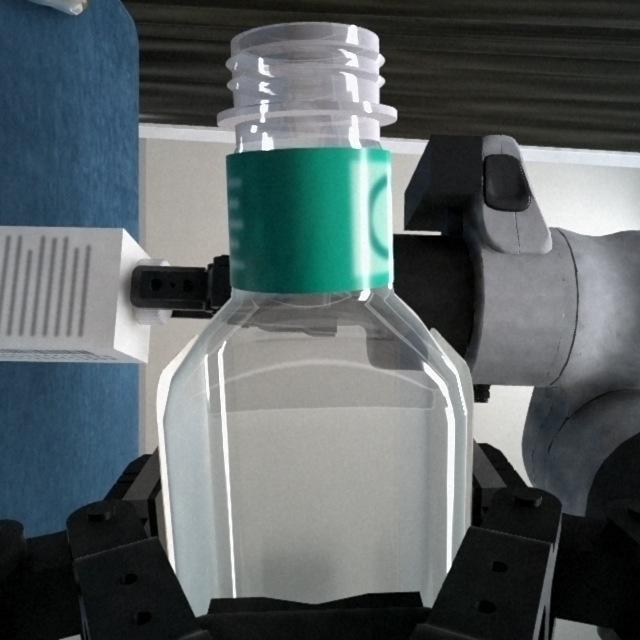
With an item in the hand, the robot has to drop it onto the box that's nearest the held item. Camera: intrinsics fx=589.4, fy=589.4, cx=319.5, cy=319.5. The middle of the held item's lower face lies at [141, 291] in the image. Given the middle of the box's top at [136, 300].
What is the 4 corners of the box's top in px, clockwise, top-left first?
[123, 227], [154, 262], [147, 363], [113, 348]
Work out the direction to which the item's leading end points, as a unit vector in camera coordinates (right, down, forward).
[-1.00, -0.02, 0.00]
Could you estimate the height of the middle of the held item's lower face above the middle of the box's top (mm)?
2.6 mm
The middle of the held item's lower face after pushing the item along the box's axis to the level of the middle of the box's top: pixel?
[136, 291]
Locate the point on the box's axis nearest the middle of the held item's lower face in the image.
[141, 301]
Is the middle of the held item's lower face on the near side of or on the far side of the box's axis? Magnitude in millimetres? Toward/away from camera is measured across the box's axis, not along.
Far side, 0.4 mm
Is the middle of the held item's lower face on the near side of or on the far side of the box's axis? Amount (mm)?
Far side, 0.4 mm
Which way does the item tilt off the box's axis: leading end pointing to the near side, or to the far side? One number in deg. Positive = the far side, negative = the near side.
+1
